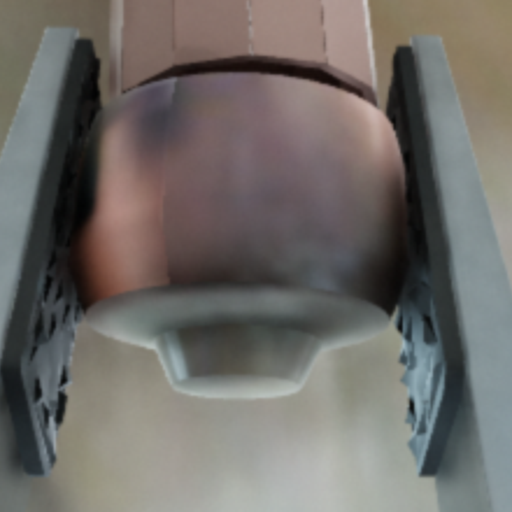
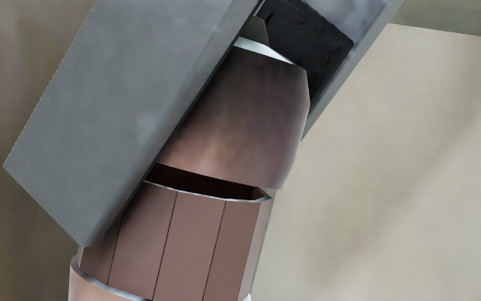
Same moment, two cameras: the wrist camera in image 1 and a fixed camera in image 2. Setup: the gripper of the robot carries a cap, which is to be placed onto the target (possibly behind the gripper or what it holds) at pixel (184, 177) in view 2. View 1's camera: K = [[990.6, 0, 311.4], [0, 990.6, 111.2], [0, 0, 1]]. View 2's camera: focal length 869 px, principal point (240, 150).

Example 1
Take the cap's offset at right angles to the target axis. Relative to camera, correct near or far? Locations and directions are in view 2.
Near

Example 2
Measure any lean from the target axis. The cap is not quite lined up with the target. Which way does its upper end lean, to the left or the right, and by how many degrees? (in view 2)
To the right, 2°

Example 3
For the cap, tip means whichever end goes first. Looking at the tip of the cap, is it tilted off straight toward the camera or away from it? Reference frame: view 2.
Toward

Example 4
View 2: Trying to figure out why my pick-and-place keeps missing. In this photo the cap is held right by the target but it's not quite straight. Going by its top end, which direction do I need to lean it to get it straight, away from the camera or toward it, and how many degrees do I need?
Toward the camera, 4°

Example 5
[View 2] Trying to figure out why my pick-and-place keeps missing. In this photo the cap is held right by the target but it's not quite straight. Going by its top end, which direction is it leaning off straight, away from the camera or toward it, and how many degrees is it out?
Away from the camera, 4°
